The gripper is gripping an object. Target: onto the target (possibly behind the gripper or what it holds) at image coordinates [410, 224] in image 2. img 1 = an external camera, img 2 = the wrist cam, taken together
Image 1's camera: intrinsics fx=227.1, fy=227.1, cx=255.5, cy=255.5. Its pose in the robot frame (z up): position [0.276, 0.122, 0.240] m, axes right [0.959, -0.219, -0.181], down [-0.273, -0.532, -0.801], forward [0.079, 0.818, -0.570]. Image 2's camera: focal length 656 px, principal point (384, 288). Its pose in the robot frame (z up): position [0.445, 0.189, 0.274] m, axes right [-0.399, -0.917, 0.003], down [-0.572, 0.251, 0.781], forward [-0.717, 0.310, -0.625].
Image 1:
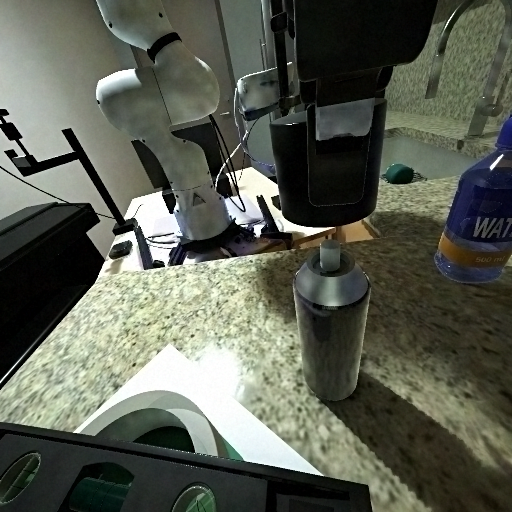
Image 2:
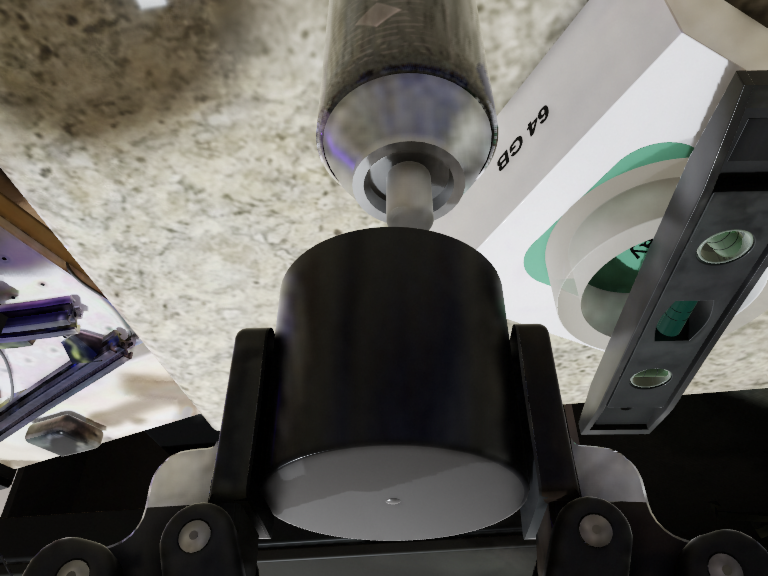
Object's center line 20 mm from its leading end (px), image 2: (391, 376)
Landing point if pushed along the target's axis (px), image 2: (390, 229)
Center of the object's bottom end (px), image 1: (326, 205)
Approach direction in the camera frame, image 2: [0.00, -0.78, 0.62]
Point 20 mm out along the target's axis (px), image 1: (330, 214)
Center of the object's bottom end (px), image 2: (391, 301)
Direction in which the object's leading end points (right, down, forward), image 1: [0.19, 0.80, 0.56]
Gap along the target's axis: 23.0 mm
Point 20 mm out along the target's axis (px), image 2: (412, 286)
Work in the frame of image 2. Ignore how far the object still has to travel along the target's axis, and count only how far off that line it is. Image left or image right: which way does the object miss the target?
Image left
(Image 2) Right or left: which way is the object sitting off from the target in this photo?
left
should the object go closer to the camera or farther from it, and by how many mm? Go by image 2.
closer to the camera, 1.7 mm
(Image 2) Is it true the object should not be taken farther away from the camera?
Yes
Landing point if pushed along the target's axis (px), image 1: (326, 239)
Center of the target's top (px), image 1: (330, 243)
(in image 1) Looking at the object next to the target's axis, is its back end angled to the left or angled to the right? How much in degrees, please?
Left, 1°
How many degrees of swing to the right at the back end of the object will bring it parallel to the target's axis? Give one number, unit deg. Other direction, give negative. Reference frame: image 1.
1
